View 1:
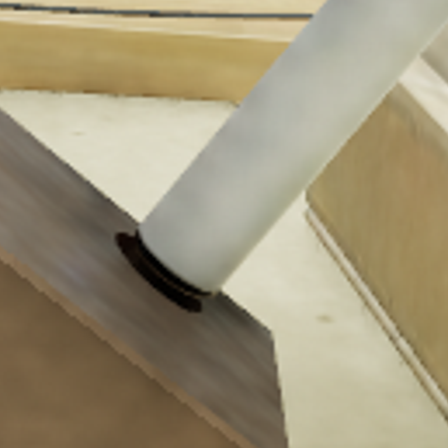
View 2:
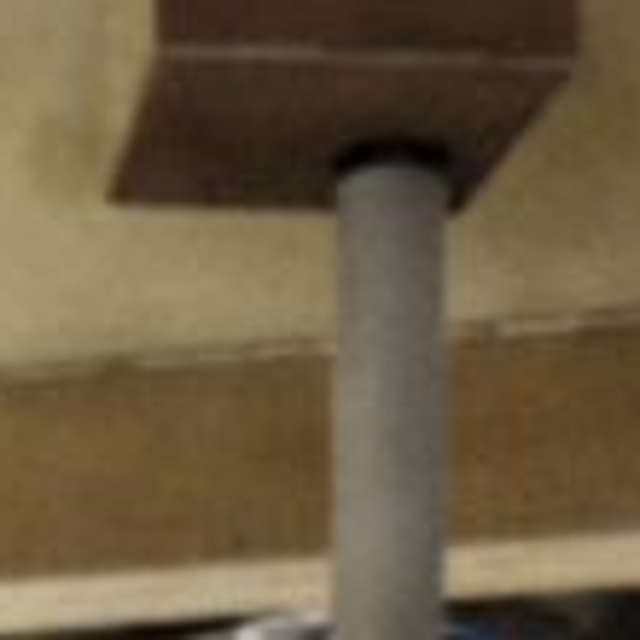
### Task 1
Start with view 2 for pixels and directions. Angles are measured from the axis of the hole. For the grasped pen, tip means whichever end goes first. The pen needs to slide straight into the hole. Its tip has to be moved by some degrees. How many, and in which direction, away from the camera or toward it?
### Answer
4 degrees, toward the camera.
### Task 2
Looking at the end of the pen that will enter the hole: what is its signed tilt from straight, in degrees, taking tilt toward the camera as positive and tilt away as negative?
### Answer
-4°
